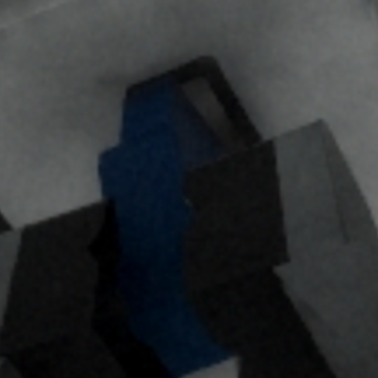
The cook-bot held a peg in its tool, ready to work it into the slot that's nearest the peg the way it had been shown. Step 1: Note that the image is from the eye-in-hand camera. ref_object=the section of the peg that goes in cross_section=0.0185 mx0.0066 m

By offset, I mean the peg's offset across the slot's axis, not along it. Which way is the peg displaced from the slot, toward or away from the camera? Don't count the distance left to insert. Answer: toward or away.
toward
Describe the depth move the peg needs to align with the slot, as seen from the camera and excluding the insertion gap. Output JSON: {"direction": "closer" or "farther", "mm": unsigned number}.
{"direction": "farther", "mm": 2}
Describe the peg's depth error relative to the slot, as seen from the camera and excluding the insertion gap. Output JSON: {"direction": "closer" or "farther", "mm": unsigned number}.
{"direction": "closer", "mm": 2}
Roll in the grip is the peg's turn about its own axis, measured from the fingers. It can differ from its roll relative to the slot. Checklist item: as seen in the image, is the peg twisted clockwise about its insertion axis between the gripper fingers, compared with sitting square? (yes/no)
No
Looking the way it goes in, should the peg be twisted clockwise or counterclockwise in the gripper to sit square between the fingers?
It should be twisted clockwise in the gripper.
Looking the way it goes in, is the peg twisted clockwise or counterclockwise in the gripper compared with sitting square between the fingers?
It's twisted counterclockwise in the gripper.
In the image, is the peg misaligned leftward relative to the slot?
Yes
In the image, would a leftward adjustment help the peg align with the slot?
No
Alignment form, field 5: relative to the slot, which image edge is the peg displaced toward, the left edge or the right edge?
Left edge
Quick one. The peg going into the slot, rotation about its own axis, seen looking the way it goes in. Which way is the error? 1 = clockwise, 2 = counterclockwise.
2
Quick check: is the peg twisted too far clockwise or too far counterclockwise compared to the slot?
counterclockwise
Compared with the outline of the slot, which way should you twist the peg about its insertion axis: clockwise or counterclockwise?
Twist it clockwise.
